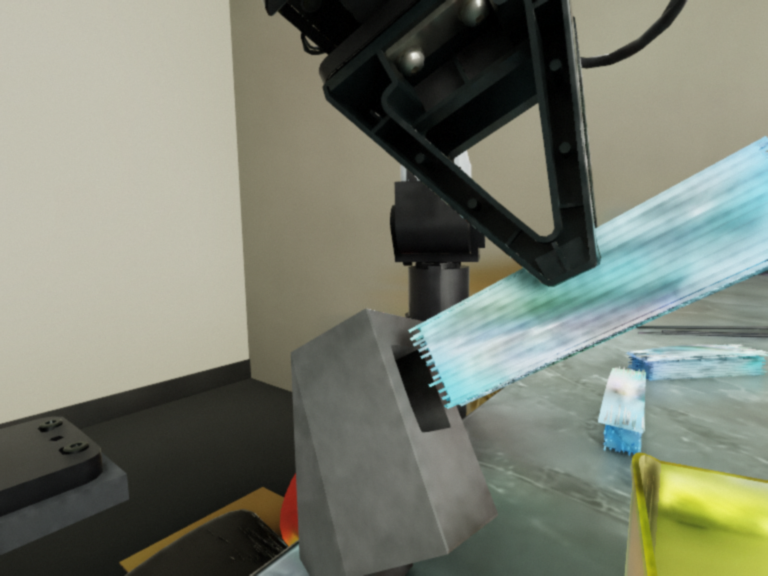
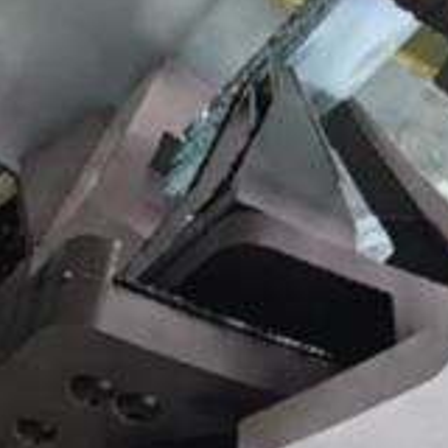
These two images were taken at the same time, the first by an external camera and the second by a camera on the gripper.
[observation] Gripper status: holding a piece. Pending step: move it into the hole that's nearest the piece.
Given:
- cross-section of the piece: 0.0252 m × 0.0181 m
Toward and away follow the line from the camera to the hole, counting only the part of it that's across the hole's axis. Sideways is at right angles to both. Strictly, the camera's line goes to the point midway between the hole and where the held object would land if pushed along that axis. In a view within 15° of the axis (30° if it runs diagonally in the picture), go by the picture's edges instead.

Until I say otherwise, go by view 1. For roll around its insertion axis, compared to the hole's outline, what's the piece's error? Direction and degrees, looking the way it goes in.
Counterclockwise 2°

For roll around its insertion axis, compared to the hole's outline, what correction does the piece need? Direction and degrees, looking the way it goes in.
Clockwise 2°

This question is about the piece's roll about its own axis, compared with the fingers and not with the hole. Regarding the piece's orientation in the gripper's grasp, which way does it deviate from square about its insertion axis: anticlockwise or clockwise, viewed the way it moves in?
Clockwise

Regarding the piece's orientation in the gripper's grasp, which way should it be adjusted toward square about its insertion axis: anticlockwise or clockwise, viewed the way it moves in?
Anticlockwise

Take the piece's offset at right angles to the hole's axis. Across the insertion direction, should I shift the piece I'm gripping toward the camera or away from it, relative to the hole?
I should shift it away from the camera.

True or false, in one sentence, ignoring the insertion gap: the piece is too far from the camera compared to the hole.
False, it is not too far from the camera.

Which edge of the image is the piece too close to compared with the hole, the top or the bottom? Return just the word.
top

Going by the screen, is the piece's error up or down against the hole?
The error is up on the screen.
